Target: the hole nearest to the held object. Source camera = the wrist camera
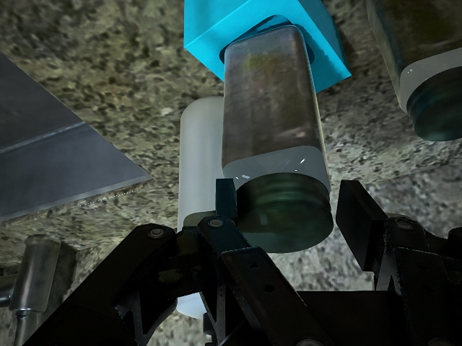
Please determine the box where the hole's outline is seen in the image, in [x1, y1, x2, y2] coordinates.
[212, 8, 320, 95]
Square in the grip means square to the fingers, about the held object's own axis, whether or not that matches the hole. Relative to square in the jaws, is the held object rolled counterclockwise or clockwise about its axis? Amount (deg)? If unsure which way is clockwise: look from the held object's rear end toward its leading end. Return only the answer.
Counterclockwise, 22 degrees
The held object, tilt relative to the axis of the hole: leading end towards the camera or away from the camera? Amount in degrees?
Away, 6 degrees
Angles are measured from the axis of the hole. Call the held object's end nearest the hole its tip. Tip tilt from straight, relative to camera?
6° away from the camera.
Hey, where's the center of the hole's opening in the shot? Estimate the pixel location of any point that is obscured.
(267, 57)
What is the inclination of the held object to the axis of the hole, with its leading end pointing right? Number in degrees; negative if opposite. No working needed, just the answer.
1
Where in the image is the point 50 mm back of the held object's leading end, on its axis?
(276, 121)
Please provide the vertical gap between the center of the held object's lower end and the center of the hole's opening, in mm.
6 mm
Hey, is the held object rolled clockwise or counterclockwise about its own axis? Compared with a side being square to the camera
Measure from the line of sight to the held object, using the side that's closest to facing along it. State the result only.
Counterclockwise
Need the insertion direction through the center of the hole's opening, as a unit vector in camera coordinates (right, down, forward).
[-0.05, -0.85, 0.52]
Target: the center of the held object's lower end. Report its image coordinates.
(269, 63)
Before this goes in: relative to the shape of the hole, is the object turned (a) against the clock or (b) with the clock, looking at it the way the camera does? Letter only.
b
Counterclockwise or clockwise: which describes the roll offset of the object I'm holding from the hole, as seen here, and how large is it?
Clockwise, 19°.
